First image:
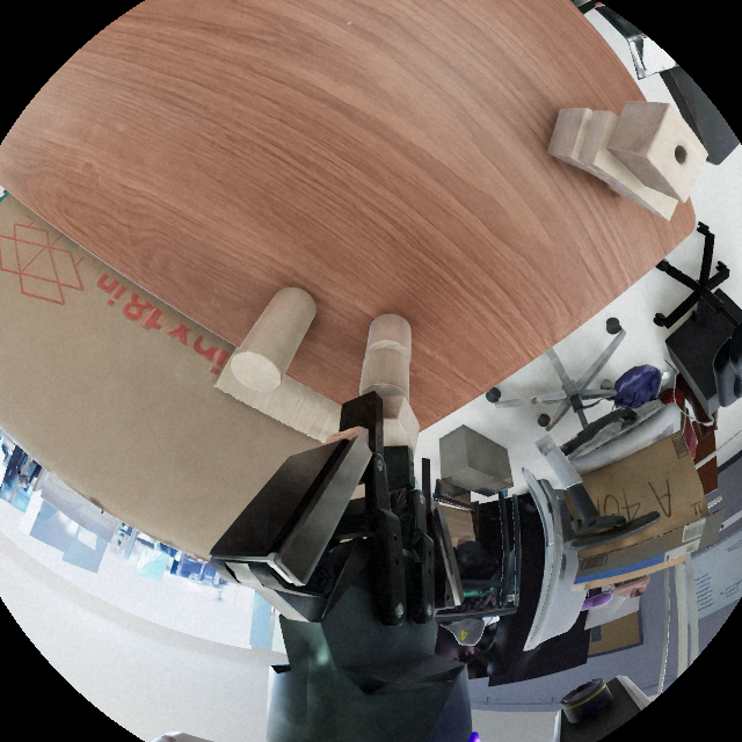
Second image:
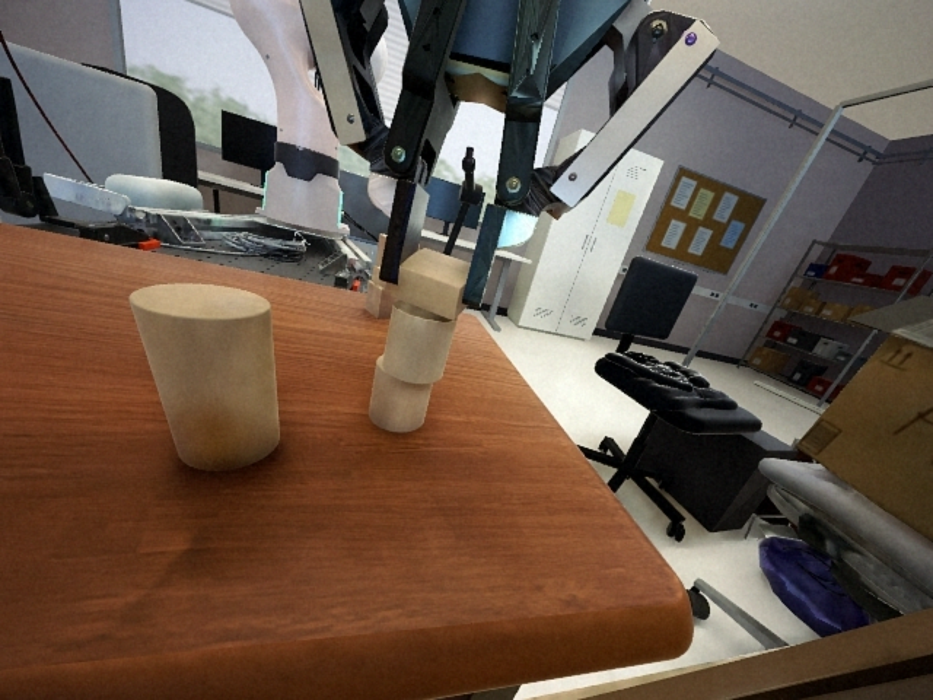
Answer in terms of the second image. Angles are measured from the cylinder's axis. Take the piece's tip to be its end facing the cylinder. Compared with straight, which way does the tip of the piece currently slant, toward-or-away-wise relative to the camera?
Away from the camera
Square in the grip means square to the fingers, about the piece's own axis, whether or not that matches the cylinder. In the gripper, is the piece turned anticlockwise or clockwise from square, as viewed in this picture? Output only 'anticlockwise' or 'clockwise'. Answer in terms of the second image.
clockwise
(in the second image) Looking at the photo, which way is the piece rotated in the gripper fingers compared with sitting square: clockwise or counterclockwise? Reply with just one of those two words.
clockwise
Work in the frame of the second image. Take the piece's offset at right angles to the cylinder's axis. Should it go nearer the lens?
Yes
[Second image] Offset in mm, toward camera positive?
-2 mm
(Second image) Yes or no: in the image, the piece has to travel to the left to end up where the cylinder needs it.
Yes
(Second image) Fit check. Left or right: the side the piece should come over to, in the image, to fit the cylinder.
Left
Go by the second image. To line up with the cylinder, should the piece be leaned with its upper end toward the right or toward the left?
Its upper end should be leaned toward the right.
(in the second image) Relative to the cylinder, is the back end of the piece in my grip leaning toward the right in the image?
No
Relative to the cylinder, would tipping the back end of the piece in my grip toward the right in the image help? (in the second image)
Yes
